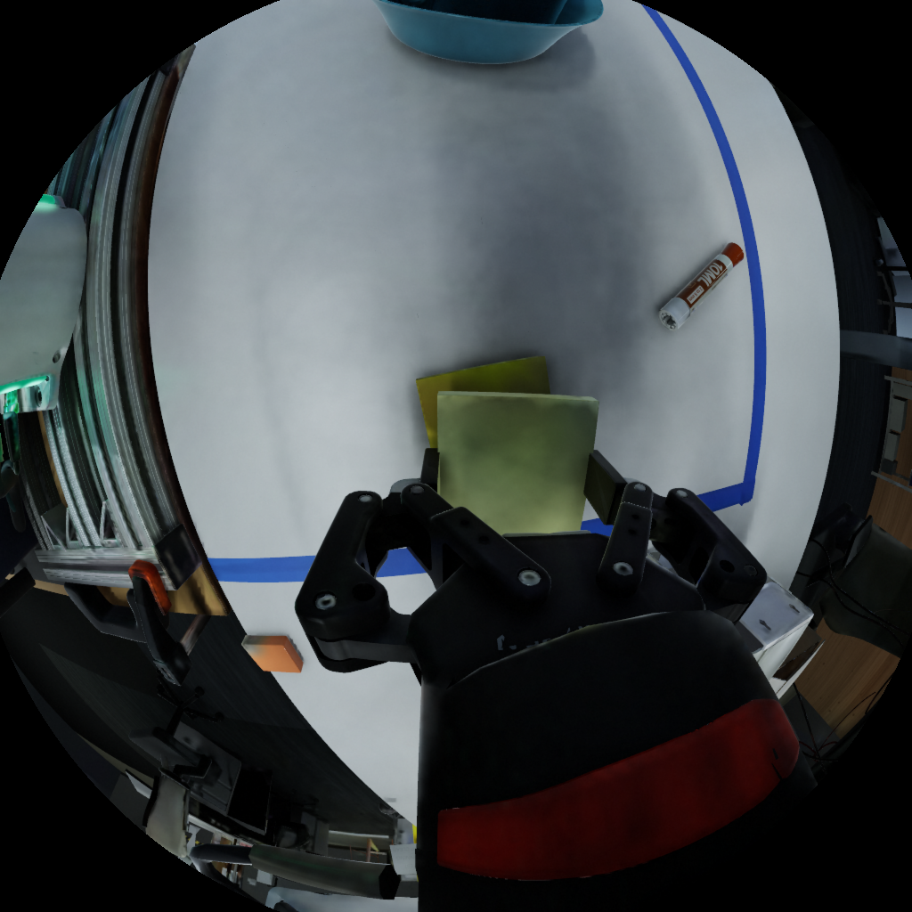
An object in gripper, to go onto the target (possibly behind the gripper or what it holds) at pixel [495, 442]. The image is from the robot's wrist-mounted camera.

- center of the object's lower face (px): (514, 467)
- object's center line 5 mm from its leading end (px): (516, 470)
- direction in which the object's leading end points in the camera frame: [-0.01, -0.34, 0.94]
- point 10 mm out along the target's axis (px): (499, 446)
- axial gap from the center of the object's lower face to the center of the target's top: 31.4 mm
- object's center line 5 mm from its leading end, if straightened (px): (517, 470)
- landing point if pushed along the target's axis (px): (500, 450)
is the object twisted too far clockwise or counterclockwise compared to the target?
clockwise
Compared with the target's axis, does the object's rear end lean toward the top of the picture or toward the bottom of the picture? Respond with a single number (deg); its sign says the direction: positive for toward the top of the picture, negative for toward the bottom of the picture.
-3
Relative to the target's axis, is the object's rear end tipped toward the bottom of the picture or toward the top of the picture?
down
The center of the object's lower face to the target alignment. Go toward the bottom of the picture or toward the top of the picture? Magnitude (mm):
up, 5.0 mm
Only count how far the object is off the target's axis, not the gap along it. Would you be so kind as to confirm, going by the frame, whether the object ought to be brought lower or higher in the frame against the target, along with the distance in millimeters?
Higher, 5.0 mm
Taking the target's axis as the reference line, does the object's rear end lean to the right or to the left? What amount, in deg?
left, 5°
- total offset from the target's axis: 6.0 mm
